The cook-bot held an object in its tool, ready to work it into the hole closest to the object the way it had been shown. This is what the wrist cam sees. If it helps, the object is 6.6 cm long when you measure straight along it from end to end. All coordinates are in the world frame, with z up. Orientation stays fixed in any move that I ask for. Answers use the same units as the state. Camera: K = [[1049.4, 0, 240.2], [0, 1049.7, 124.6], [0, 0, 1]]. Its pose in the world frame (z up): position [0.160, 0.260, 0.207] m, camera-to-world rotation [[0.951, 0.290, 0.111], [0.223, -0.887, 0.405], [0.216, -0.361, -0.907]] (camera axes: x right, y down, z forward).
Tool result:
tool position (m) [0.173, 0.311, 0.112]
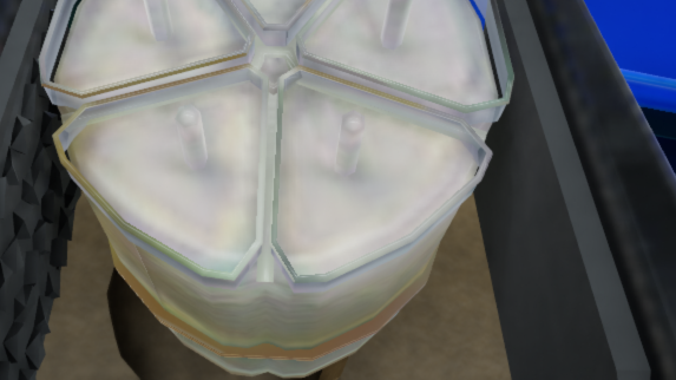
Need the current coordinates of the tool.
[0.173, 0.311, 0.112]
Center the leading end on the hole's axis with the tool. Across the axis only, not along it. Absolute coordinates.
[0.173, 0.308, 0.112]
